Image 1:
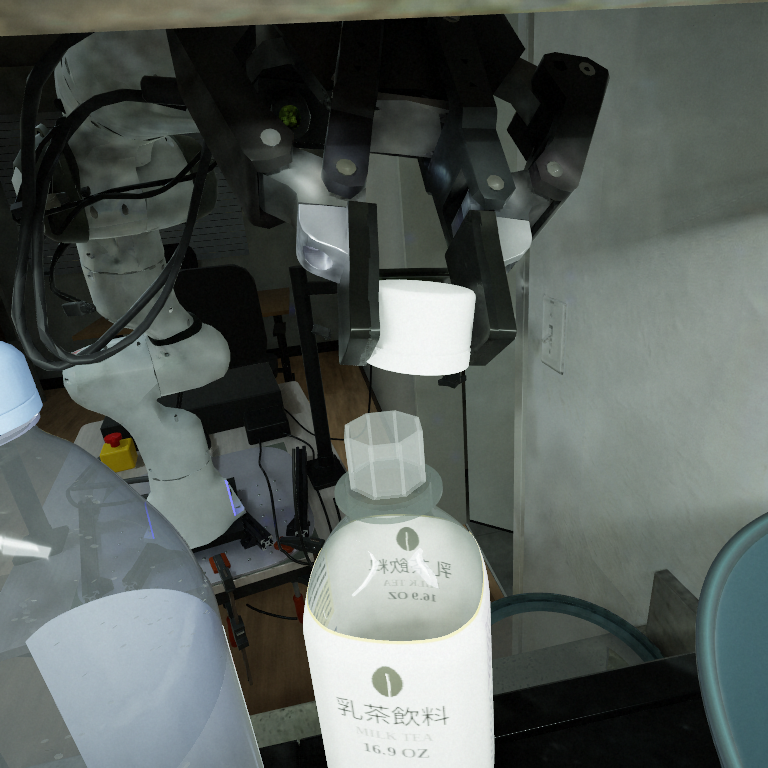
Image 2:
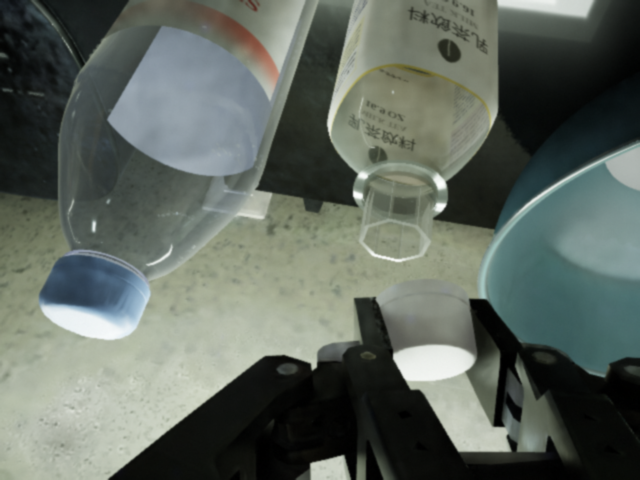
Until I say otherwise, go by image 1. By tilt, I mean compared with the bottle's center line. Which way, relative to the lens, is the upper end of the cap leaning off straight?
Away from the lens
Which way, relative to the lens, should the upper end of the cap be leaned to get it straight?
Toward the lens
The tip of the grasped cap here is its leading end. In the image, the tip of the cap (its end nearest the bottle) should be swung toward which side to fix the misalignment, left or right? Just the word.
right
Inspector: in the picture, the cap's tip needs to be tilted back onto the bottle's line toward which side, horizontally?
Right
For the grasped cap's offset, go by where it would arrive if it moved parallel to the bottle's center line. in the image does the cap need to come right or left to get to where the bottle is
left
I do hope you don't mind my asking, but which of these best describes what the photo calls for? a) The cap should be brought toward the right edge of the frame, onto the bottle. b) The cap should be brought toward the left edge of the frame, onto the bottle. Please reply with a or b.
b
